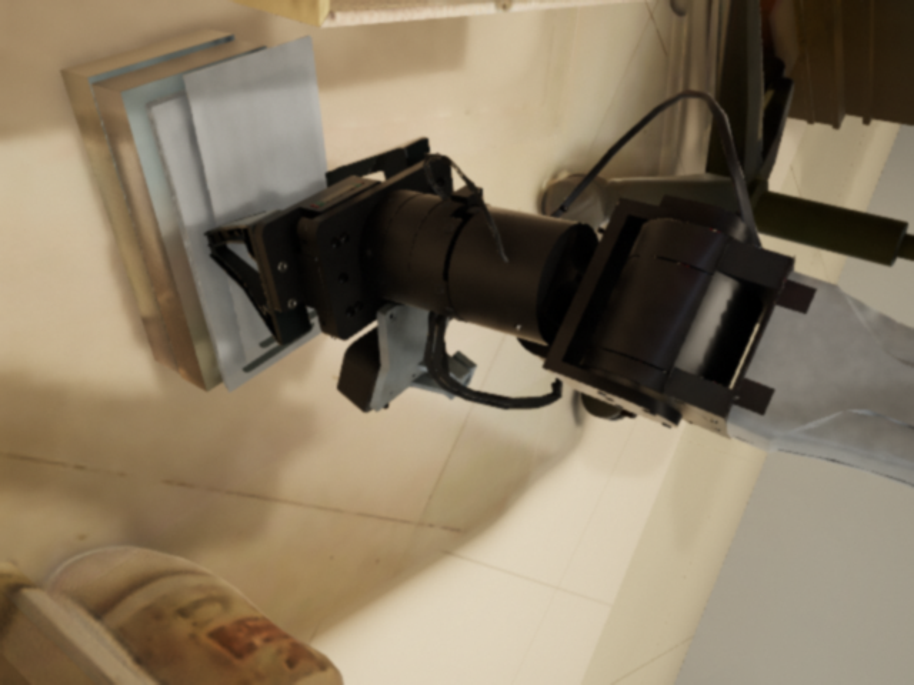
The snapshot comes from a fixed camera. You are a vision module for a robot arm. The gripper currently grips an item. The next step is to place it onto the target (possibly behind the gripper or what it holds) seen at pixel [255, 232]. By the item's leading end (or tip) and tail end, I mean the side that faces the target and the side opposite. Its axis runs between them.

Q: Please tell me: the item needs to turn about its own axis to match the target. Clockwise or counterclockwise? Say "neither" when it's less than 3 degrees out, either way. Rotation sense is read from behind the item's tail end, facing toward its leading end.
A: neither
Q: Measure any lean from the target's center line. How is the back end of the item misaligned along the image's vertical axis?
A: Tilted down
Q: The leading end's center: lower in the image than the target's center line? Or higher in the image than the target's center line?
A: Higher
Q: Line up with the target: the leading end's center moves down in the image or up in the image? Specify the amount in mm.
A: 17.1 mm down
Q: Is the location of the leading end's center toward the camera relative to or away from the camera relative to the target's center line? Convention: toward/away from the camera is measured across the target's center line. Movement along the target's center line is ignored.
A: Away
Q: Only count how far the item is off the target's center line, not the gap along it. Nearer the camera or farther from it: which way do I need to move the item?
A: Nearer the camera.
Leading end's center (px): (276, 208)
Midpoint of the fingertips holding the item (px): (270, 214)
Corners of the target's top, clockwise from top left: (152, 107), (282, 61), (328, 321), (230, 386)
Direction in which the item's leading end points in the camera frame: [-0.79, -0.36, 0.50]
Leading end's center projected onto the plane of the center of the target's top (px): (270, 206)
